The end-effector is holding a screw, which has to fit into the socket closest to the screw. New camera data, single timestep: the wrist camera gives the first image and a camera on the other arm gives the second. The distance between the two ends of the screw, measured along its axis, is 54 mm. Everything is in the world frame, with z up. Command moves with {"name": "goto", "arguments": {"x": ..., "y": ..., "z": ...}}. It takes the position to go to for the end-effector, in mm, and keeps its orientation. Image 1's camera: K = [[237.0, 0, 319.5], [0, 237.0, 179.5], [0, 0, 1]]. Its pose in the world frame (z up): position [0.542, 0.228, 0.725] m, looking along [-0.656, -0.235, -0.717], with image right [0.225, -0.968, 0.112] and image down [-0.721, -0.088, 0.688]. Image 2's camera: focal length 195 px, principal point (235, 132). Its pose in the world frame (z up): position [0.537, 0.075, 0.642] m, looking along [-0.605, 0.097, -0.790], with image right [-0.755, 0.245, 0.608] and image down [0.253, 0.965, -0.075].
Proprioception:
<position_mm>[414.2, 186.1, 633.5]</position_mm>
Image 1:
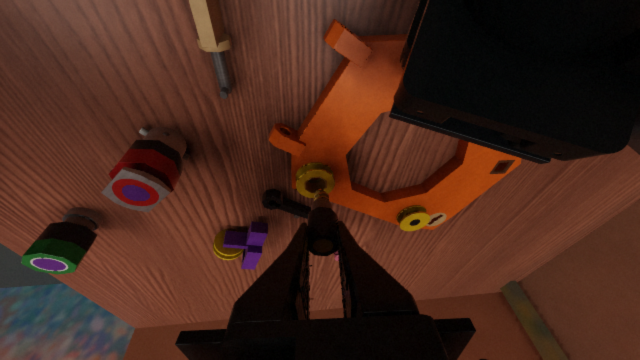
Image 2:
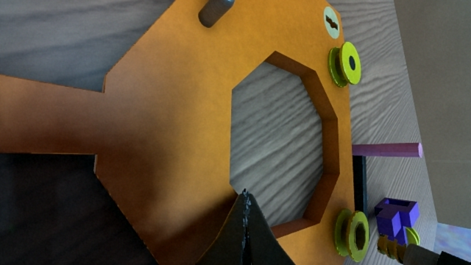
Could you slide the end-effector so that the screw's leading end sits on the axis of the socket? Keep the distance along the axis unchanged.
{"name": "goto", "arguments": {"x": 410.9, "y": 188.7, "z": 633.5}}
